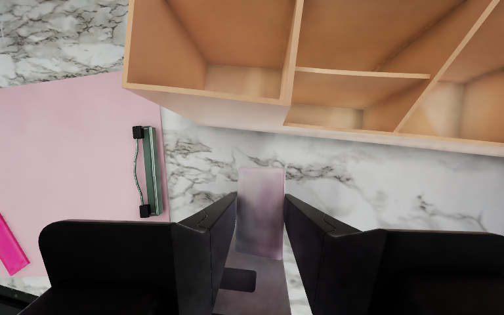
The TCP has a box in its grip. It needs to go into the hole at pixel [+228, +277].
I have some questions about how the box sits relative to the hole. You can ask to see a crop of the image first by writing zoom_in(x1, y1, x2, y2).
zoom_in(200, 105, 410, 315)
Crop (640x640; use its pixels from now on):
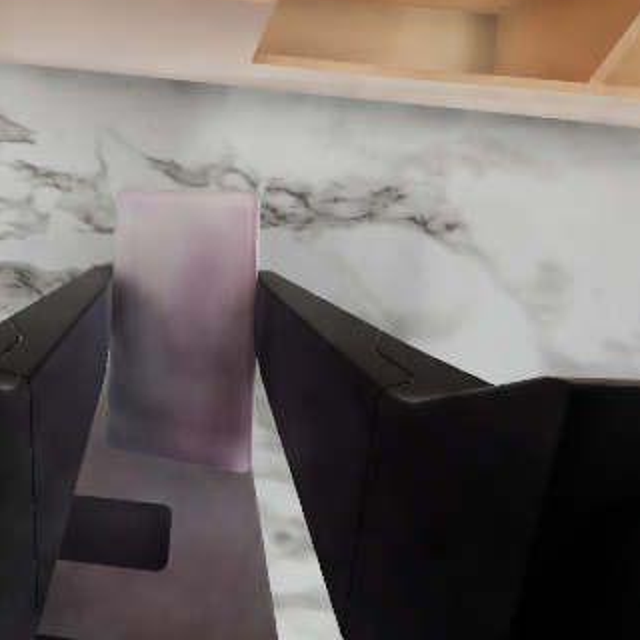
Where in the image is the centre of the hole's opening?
(86, 526)
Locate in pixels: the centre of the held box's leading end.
(180, 447)
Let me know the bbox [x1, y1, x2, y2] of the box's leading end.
[102, 422, 255, 478]
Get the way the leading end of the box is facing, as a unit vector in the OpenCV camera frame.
[-0.04, 1.00, -0.08]
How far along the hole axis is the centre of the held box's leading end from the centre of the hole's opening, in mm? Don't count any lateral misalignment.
12 mm
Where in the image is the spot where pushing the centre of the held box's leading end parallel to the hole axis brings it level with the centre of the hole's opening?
(178, 501)
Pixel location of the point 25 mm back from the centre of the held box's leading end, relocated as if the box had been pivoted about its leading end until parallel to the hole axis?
(186, 329)
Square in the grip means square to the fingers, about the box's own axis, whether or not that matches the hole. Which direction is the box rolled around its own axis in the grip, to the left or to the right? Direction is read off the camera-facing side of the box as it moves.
left
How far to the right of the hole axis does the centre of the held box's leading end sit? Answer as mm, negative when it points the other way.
18
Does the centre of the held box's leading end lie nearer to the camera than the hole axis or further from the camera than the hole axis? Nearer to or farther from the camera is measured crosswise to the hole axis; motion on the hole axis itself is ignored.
further
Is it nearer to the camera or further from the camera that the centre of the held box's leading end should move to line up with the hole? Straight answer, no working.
nearer
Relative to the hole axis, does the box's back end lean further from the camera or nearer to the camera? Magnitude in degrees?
6° further
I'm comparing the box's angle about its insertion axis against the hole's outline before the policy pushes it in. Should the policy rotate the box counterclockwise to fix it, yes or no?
Yes.
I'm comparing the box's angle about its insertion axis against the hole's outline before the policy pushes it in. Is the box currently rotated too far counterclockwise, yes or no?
No.
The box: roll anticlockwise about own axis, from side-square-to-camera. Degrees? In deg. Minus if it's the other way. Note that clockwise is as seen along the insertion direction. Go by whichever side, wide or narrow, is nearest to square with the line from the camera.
-11
